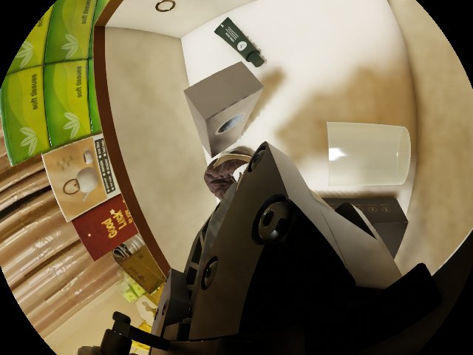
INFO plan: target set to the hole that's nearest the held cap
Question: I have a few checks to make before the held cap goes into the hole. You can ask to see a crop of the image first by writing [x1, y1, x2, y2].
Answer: [180, 100, 280, 200]
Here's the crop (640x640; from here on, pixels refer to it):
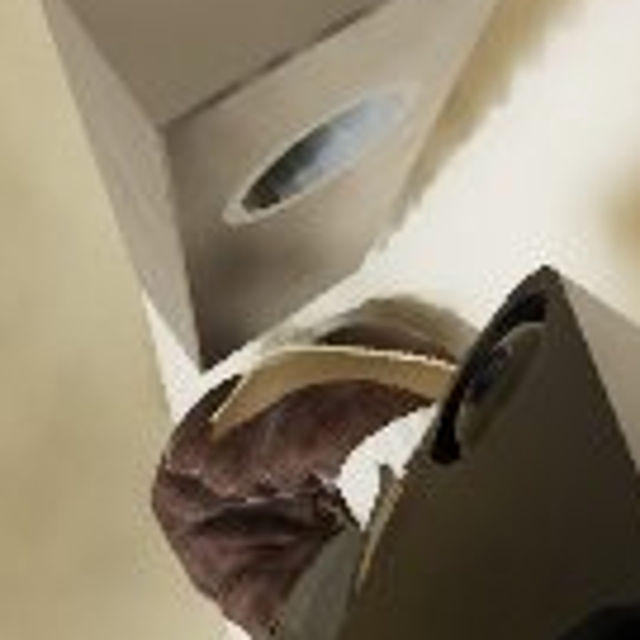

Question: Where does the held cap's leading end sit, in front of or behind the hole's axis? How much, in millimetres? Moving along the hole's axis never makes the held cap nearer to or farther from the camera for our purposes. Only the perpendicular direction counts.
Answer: behind, 1.9 mm

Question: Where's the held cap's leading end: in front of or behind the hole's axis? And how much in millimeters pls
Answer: behind, 1.9 mm

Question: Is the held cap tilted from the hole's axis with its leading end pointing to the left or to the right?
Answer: right

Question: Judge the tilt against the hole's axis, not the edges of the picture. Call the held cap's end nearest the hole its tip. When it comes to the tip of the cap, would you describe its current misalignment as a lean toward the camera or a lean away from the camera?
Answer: Away

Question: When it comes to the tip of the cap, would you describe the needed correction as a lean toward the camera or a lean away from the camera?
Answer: Toward

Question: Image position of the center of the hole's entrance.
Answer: [323, 153]

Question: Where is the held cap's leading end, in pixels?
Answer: [412, 451]

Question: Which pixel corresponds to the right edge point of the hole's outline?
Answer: [404, 97]

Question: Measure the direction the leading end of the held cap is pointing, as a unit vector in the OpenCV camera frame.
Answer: [-0.41, -0.82, 0.39]

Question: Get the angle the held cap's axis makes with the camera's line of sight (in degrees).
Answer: 66°

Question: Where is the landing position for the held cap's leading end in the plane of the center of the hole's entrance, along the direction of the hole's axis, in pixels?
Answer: [245, 214]
